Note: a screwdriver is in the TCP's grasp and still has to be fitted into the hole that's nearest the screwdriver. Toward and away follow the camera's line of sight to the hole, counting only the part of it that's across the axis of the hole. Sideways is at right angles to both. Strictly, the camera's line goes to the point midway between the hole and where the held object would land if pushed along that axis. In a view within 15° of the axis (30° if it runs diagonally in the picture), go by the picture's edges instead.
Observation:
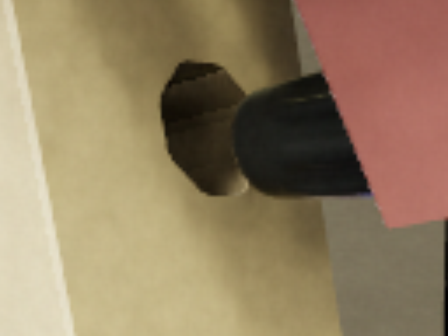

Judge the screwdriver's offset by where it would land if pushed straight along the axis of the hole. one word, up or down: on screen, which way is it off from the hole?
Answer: down
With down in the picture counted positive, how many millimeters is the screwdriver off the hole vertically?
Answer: 2 mm
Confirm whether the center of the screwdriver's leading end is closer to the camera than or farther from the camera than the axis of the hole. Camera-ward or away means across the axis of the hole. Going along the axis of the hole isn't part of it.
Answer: farther
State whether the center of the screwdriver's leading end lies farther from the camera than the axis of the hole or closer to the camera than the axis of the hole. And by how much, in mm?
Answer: farther, 1 mm
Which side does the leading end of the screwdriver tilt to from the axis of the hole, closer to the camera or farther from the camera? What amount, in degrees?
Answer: closer, 8.6 degrees
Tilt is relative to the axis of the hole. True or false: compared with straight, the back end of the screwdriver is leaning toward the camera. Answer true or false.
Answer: false
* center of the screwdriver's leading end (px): (252, 146)
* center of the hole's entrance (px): (213, 129)
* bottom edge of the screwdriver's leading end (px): (263, 197)
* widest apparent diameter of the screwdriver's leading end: 105 px
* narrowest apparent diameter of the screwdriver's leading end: 57 px
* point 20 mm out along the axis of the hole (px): (371, 87)
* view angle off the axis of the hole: 45.0 degrees
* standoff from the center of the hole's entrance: 4 mm
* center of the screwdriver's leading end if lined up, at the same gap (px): (239, 122)
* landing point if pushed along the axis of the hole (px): (226, 153)
